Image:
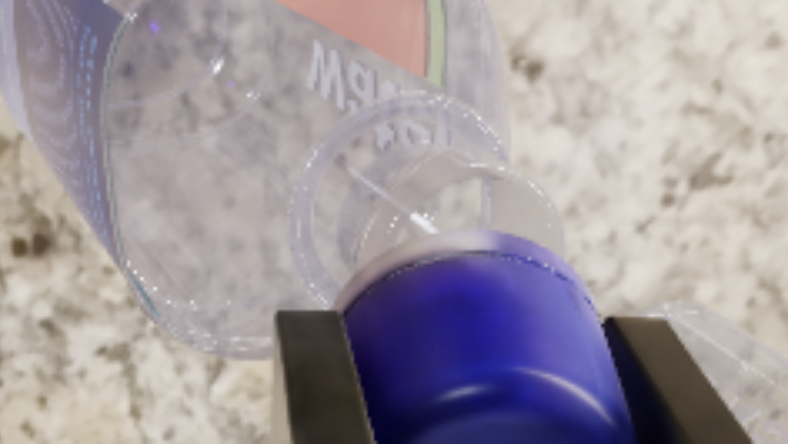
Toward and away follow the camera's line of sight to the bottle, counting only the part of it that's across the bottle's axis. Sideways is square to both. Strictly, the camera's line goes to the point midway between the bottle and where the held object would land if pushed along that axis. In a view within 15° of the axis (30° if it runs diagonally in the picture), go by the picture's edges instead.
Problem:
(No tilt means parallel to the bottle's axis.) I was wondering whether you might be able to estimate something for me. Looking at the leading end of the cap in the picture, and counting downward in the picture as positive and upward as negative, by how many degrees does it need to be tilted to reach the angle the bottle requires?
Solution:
+24.5°
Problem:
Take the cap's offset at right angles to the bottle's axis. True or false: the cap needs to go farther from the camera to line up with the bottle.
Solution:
True
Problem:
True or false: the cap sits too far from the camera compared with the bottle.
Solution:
False
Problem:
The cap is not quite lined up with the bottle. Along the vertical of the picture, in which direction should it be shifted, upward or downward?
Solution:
Upward
